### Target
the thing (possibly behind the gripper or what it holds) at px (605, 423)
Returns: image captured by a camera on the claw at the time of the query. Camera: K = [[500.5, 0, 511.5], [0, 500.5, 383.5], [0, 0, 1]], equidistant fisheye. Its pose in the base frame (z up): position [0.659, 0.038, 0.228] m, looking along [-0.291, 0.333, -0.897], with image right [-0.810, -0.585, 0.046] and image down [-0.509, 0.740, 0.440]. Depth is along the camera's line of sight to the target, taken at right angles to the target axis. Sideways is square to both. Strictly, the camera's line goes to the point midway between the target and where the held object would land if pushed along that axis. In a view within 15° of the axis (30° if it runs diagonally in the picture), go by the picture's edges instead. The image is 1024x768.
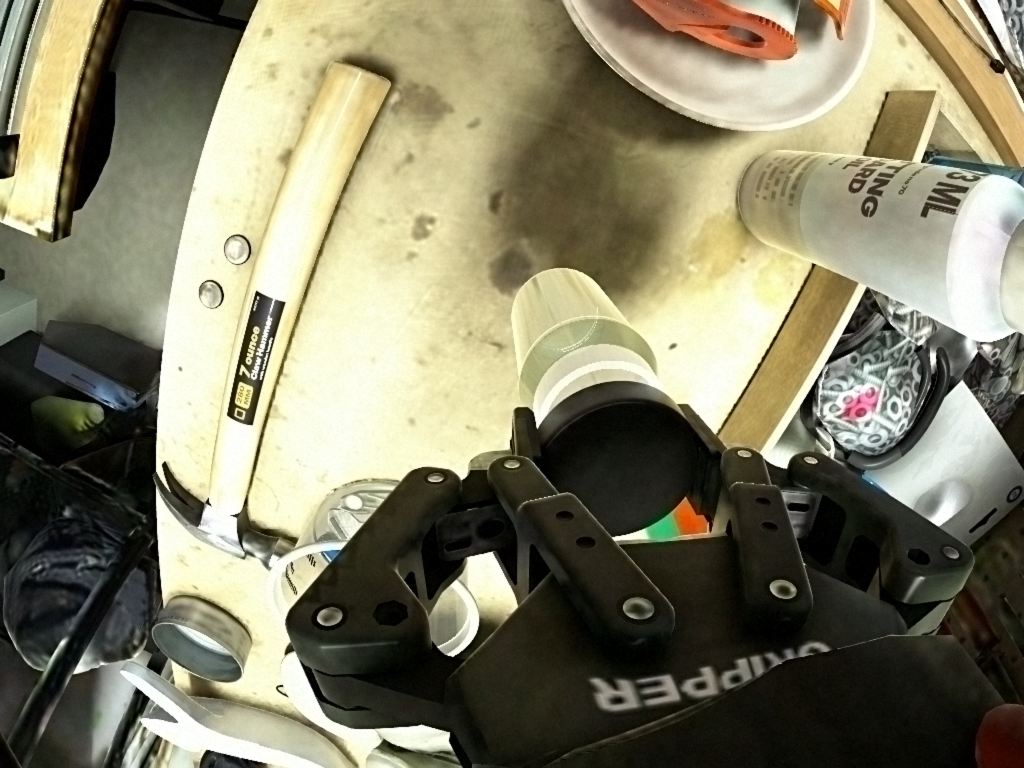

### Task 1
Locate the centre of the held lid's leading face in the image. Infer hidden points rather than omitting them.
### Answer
[611, 453]

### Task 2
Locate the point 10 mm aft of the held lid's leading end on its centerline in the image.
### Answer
[618, 473]

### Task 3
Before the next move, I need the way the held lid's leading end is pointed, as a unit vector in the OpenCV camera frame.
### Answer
[-0.05, -0.45, 0.89]

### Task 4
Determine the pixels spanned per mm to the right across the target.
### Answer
3.4

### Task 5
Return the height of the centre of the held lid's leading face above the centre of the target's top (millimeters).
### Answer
0

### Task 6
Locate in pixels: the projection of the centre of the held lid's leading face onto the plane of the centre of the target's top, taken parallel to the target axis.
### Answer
[610, 453]

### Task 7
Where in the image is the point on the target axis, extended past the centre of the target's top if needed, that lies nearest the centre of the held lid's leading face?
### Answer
[605, 424]

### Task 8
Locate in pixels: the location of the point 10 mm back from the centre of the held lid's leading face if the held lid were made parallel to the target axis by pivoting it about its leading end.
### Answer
[618, 473]

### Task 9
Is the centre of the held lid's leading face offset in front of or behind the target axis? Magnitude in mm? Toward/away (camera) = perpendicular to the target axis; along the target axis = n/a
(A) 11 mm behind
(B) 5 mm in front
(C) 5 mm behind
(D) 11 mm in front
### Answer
A

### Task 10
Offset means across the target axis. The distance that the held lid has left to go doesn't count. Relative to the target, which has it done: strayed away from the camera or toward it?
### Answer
away

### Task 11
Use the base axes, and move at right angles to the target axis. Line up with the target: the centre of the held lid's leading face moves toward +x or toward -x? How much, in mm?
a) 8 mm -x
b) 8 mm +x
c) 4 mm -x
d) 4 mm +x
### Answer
b

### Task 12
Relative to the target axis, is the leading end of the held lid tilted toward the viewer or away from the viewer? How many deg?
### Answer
1 degree toward

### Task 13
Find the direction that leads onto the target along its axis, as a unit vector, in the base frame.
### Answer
[0.00, 0.00, -1.00]

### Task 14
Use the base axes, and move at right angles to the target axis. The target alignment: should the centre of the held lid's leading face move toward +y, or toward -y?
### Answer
-y

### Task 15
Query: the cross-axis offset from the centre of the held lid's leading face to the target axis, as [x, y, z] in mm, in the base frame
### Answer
[8.3, -7.0, 0.0]
